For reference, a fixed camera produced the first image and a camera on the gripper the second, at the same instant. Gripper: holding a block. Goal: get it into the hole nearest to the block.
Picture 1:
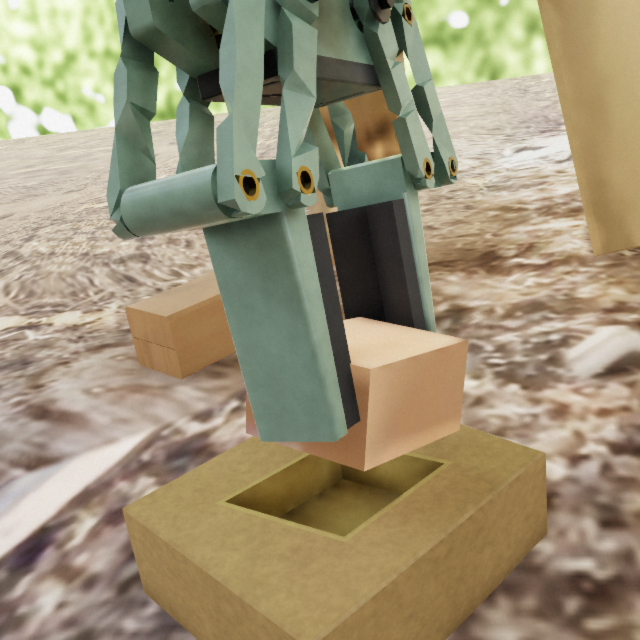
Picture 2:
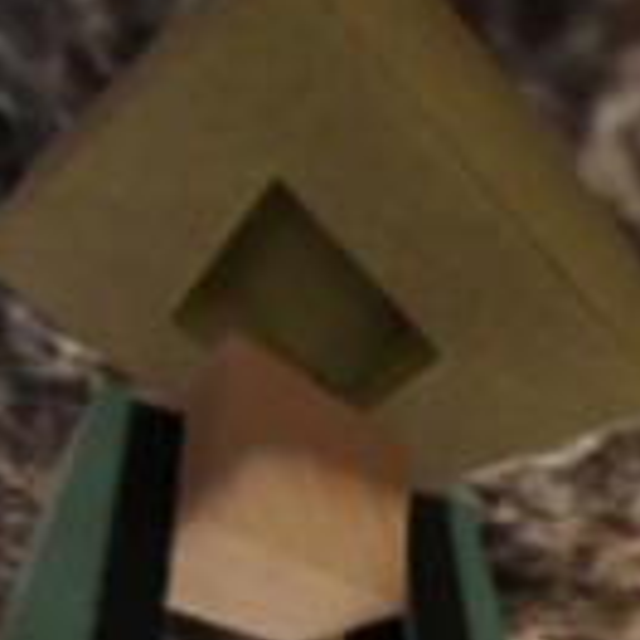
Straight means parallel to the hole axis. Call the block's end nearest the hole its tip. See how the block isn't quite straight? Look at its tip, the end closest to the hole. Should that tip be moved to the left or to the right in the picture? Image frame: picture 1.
Right
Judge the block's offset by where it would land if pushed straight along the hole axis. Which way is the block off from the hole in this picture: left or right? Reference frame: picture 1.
right
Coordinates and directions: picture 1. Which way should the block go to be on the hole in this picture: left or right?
left
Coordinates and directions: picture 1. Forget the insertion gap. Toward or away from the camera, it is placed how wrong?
Too much toward the camera
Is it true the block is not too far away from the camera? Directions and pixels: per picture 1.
Yes
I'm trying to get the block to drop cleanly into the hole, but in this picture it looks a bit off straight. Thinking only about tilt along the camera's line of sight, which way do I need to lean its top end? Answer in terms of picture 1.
Toward the camera
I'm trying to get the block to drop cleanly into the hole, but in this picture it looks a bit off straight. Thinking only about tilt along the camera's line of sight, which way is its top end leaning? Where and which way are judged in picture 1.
Away from the camera
